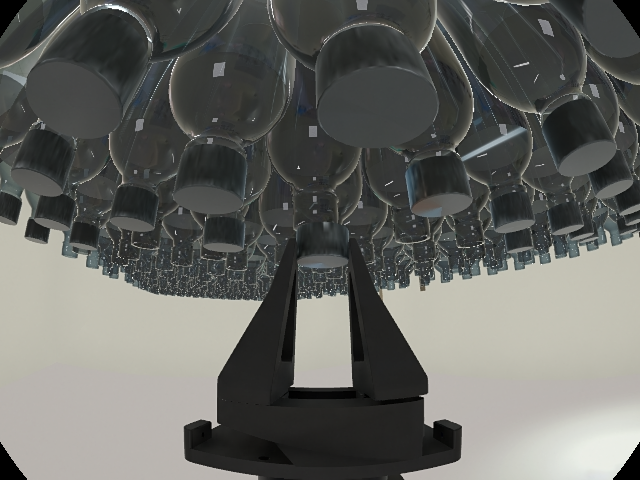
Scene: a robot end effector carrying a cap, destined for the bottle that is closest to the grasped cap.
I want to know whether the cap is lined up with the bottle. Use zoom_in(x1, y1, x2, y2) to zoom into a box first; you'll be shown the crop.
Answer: zoom_in(270, 180, 370, 280)
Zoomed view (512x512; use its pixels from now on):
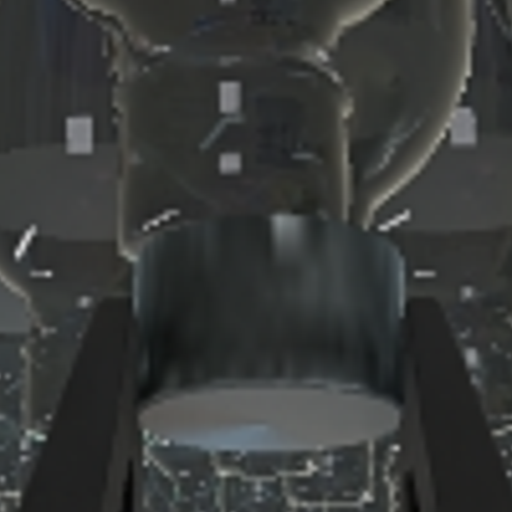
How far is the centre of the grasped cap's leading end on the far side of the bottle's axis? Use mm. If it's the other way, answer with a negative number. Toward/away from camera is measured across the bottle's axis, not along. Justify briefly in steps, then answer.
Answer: Leading end at x=269, y=266, bottle at x=233, y=249
Gap along the axis ≈ 2.4 mm
Pushed straight on, it lands at x=268, y=244
Its miss has a component of 4.4 px closer to the camera
Scale that way ≈ 2.8 px/mm
Offset = 4.4 / 2.8 = 1.6 mm
Answer: -1.6
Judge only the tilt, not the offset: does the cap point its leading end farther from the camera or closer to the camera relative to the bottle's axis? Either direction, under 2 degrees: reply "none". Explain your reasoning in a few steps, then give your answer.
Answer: If it were straight, the cap would be seen about 74° from end-on
It's seen about 69° from end-on
Its back end leans 74 - 69 = 5° closer to the camera, so its leading end points farther from the camera
Answer: Farther
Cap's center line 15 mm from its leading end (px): x=270, y=403
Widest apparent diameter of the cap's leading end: 263 px
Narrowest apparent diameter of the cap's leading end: 95 px
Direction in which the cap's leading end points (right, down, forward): [0.00, -0.94, 0.33]
